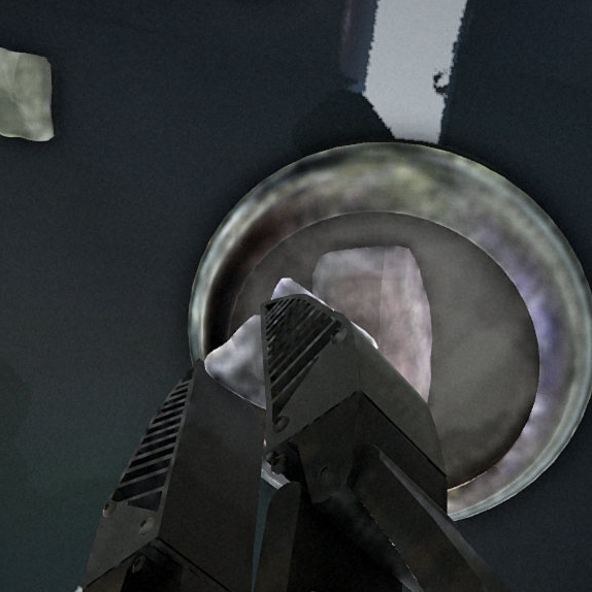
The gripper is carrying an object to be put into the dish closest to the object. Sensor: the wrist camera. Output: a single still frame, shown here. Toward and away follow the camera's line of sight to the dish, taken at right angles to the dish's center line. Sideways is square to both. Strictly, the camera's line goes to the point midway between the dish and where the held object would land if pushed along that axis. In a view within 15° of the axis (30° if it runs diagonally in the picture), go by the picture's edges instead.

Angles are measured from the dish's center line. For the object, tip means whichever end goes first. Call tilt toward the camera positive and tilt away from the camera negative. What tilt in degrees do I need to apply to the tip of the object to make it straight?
-9°
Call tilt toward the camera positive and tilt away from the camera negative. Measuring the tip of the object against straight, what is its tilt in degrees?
+9°
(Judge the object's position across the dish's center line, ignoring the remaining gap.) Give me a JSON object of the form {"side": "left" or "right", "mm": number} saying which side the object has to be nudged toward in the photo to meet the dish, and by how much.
{"side": "right", "mm": 27.8}
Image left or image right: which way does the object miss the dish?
Image left
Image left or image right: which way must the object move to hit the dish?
Image right
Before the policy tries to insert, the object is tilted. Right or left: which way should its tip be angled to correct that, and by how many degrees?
Right, 25 degrees
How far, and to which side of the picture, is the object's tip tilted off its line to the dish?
25° to the left
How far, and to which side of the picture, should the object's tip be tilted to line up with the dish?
25° to the right
